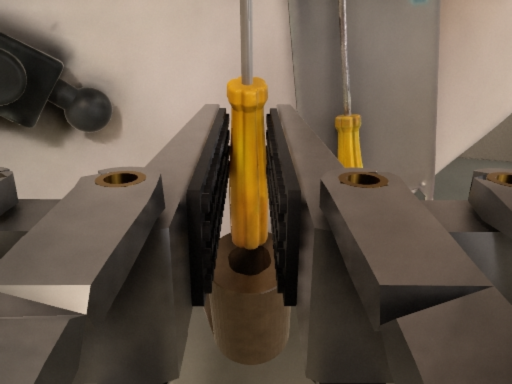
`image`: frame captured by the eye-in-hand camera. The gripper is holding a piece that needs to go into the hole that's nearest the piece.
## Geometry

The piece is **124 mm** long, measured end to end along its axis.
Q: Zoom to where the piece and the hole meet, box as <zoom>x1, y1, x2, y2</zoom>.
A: <zoom>140, 110, 350, 320</zoom>
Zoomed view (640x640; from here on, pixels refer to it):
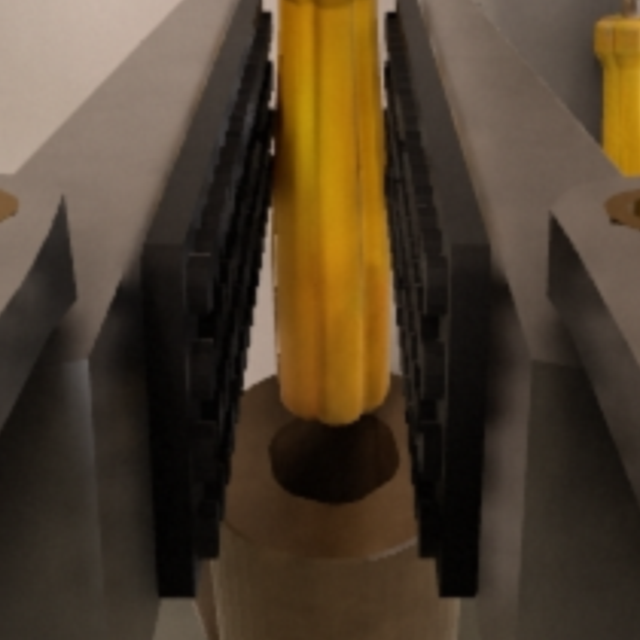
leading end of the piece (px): (332, 396)
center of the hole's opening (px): (333, 453)
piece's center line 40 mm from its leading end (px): (328, 94)
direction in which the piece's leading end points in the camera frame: [0.00, 0.79, 0.62]
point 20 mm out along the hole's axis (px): (330, 323)
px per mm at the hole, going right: 8.7
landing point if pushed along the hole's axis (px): (333, 431)
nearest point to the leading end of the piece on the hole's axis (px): (332, 418)
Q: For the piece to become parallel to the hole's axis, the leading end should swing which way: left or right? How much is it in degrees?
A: 0 deg
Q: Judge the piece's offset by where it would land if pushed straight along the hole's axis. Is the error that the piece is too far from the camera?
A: Yes
